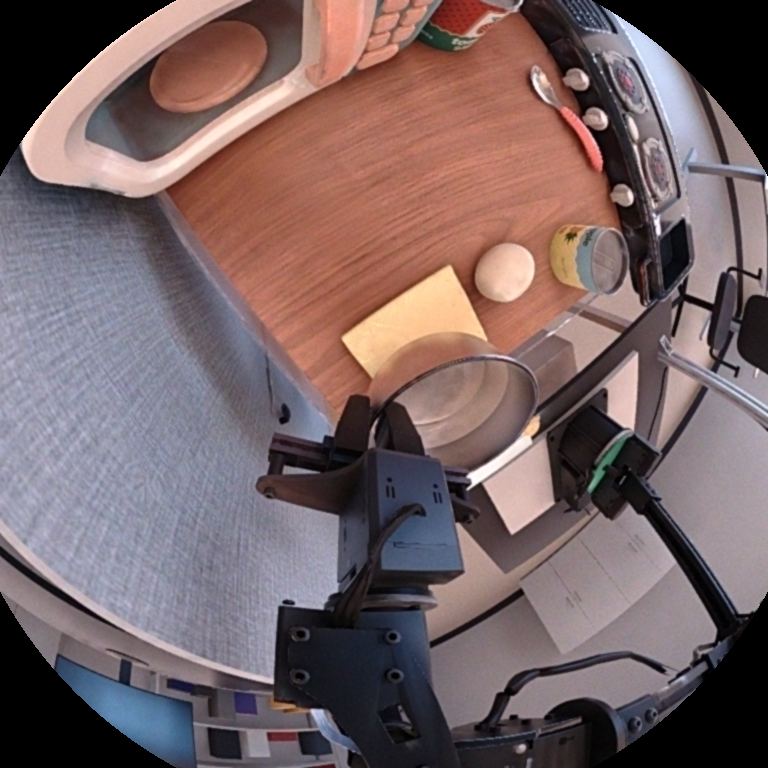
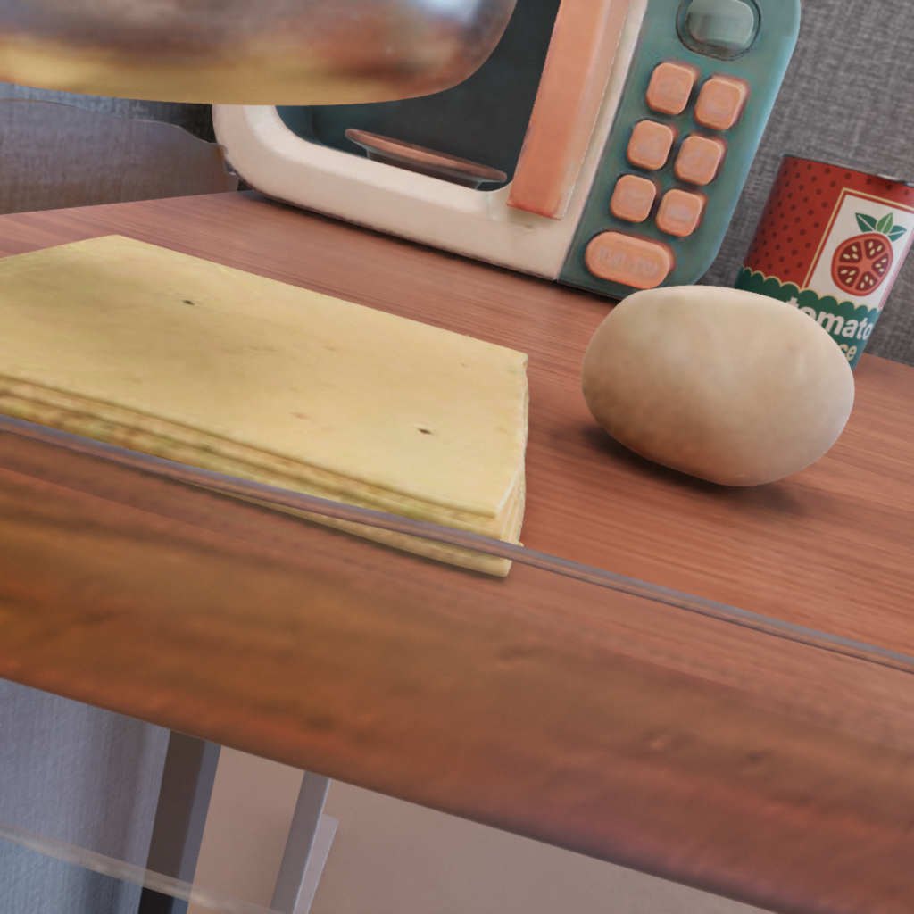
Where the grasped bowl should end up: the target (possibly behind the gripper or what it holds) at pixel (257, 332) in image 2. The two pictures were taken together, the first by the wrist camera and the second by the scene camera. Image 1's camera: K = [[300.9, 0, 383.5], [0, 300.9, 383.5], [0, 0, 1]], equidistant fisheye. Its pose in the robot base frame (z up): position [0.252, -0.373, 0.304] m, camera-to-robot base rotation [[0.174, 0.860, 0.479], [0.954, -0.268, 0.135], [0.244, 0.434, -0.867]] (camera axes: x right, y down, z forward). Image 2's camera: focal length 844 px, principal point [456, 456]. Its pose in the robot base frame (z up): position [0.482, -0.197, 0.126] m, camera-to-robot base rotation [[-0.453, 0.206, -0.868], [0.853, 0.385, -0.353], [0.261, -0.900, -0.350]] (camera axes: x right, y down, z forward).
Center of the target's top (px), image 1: [427, 349]
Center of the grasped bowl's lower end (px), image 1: [432, 384]
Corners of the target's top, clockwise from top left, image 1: [340, 340], [452, 264], [496, 358], [404, 423]
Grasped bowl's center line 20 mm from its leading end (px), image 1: [441, 403]
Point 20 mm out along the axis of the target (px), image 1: [436, 358]
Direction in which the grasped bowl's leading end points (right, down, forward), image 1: [-0.21, -0.64, 0.74]
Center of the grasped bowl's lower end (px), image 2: [209, 65]
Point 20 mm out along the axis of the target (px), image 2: [276, 228]
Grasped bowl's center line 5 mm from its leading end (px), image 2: [207, 33]
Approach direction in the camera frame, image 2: [-0.26, 0.90, 0.35]
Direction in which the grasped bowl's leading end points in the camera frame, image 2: [-0.08, 0.85, 0.52]
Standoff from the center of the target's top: 43.7 mm
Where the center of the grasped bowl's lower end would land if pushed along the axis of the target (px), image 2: [173, 310]
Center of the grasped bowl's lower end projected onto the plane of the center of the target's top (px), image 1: [412, 361]
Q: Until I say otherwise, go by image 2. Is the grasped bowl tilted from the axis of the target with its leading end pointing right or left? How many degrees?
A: 12 degrees right
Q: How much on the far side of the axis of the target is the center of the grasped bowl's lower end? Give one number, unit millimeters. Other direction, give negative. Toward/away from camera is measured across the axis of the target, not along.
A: 3.5
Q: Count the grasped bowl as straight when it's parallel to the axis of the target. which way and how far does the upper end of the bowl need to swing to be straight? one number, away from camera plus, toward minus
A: +8°
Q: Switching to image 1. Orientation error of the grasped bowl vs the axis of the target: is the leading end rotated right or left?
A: Right
